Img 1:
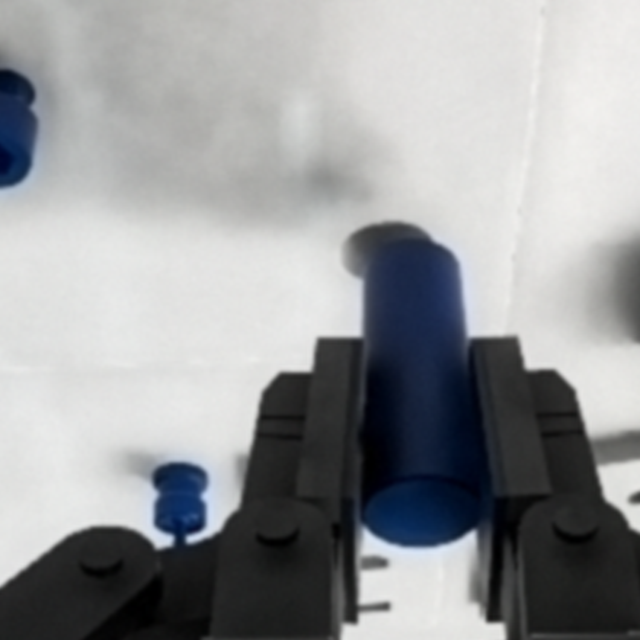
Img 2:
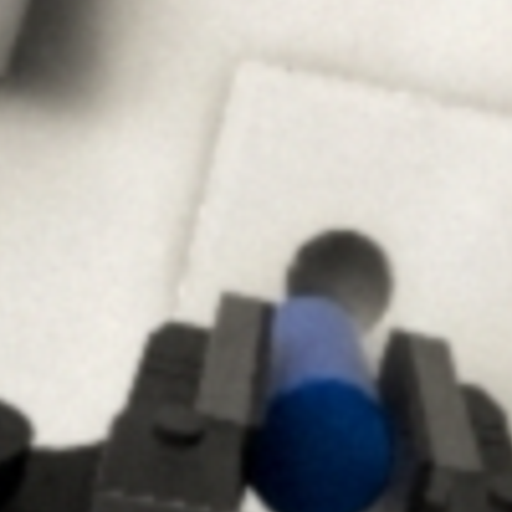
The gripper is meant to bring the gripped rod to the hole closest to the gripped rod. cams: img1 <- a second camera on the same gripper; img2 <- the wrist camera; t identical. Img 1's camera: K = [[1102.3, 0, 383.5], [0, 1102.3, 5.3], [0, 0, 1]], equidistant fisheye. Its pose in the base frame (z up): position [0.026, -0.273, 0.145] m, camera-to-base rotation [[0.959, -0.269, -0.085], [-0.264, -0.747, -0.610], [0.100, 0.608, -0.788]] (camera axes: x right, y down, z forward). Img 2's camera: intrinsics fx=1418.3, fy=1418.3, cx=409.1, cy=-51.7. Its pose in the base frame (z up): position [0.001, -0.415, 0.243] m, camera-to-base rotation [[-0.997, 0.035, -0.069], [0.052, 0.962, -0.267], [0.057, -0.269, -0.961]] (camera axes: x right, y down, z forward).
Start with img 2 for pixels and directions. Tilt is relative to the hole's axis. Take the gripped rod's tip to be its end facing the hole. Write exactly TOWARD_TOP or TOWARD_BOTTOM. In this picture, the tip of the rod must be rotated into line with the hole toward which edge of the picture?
TOWARD_BOTTOM
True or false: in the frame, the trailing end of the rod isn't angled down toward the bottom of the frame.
False
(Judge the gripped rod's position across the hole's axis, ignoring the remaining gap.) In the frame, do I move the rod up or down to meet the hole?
up
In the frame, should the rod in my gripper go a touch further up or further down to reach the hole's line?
up
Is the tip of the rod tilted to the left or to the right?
The tip is tilted to the left.
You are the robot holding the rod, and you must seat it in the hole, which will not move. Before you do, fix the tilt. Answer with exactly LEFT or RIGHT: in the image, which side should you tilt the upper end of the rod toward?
LEFT
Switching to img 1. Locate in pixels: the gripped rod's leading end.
(411, 274)
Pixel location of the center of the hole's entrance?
(386, 253)
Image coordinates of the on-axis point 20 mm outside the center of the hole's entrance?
(398, 344)
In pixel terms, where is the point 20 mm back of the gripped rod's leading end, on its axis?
(415, 360)
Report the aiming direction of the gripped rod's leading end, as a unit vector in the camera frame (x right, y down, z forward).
[-0.01, -0.45, 0.90]
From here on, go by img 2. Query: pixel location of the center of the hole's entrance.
(341, 286)
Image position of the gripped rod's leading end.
(306, 353)
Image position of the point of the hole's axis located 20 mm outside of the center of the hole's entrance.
(342, 280)
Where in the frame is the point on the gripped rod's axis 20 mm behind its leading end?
(310, 388)
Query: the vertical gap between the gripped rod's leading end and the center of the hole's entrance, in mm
13.6
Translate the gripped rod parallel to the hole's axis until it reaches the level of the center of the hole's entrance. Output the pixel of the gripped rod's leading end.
(307, 352)
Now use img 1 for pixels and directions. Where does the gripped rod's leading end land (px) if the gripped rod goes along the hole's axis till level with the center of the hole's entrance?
(402, 212)
